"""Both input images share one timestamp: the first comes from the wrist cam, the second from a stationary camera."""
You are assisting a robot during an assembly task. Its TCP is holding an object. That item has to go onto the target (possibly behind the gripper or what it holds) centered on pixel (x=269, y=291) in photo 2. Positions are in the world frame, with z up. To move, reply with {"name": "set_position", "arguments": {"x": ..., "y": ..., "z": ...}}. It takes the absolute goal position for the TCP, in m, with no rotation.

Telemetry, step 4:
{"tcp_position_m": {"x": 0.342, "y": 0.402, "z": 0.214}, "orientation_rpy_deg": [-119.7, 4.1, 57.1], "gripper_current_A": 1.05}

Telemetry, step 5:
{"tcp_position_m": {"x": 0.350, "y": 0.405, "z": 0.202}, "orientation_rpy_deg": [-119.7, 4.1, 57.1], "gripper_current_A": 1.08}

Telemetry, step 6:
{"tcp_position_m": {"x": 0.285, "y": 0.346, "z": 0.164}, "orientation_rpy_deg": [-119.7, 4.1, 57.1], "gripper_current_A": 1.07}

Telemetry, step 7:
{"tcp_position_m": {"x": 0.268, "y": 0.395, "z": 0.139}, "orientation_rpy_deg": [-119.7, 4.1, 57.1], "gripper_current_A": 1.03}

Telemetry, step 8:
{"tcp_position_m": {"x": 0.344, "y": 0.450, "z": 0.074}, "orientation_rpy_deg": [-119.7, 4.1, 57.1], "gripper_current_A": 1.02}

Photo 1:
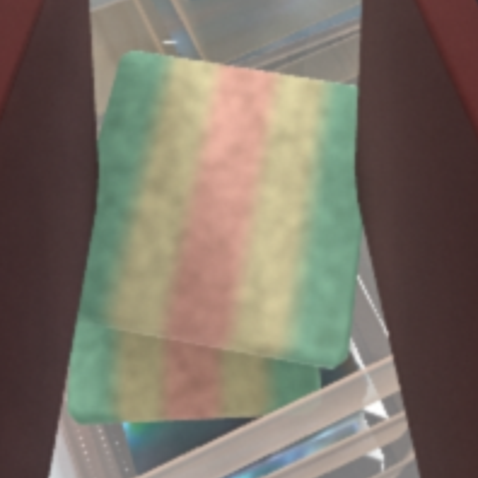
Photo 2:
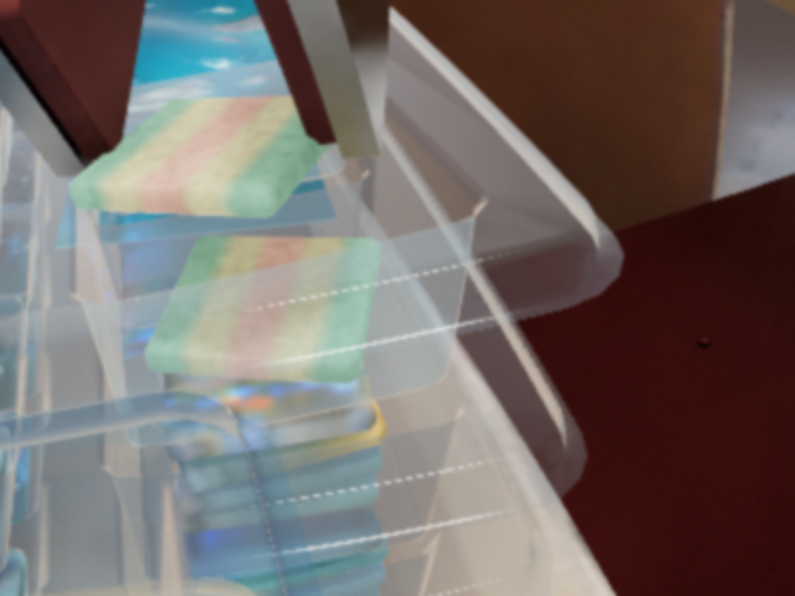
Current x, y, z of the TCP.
{"x": 0.344, "y": 0.450, "z": 0.074}
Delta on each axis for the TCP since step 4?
{"x": 0.002, "y": 0.048, "z": -0.140}
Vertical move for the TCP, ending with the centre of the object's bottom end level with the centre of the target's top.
{"name": "set_position", "arguments": {"x": 0.344, "y": 0.450, "z": 0.060}}
